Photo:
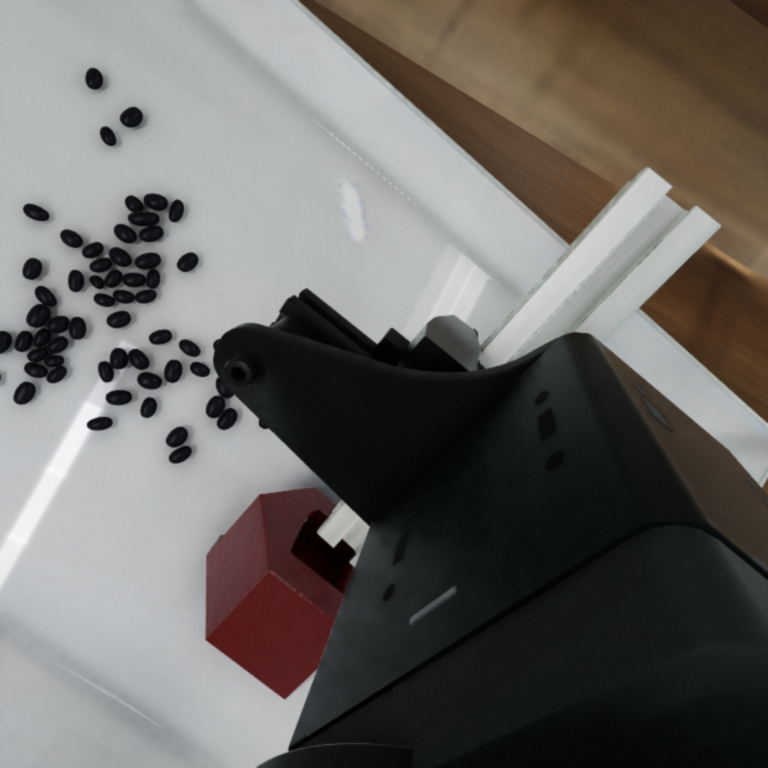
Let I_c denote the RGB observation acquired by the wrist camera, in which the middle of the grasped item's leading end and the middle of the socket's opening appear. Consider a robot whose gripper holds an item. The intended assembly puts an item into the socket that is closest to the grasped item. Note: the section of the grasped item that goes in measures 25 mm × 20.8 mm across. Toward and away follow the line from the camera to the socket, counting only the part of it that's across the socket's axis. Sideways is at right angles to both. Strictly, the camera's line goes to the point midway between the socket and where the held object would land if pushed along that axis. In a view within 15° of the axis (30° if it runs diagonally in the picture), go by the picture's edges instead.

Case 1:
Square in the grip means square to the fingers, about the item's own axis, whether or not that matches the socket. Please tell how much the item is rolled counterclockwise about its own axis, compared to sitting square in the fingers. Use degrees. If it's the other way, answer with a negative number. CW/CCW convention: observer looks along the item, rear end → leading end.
-9
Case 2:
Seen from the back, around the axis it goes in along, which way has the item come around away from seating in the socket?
Clockwise
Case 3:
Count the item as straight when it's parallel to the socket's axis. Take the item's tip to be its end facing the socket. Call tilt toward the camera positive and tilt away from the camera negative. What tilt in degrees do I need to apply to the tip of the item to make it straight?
+5°
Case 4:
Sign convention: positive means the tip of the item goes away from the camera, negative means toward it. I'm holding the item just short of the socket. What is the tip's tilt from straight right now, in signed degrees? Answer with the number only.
5
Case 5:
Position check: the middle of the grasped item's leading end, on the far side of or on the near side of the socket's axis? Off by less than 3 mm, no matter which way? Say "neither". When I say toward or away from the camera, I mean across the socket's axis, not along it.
neither
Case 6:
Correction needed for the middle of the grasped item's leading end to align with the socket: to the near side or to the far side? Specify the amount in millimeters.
far side, 2.2 mm
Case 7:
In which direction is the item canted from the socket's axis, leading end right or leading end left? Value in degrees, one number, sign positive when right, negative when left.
1
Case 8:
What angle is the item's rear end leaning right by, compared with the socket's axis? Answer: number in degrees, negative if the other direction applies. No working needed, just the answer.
-1
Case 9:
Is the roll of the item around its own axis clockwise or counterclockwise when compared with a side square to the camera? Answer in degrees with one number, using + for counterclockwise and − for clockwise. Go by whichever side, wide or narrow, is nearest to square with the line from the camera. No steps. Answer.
7
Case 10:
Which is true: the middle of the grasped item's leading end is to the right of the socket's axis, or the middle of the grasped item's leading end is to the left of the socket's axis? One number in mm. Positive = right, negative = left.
2.5
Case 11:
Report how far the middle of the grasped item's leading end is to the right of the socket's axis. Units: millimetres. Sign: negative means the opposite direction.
2.5
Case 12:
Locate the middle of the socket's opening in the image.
(330, 548)
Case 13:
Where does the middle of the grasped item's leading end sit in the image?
(354, 536)
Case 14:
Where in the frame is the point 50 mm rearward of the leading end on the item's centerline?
(457, 426)
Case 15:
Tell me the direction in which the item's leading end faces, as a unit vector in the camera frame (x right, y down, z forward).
[-0.61, 0.73, 0.31]
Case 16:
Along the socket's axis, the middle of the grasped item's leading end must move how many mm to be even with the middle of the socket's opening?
10.7 mm
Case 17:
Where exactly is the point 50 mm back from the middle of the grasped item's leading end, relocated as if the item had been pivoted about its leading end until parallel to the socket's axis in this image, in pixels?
(462, 425)
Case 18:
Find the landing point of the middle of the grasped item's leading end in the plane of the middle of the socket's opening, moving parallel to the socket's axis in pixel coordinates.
(333, 557)
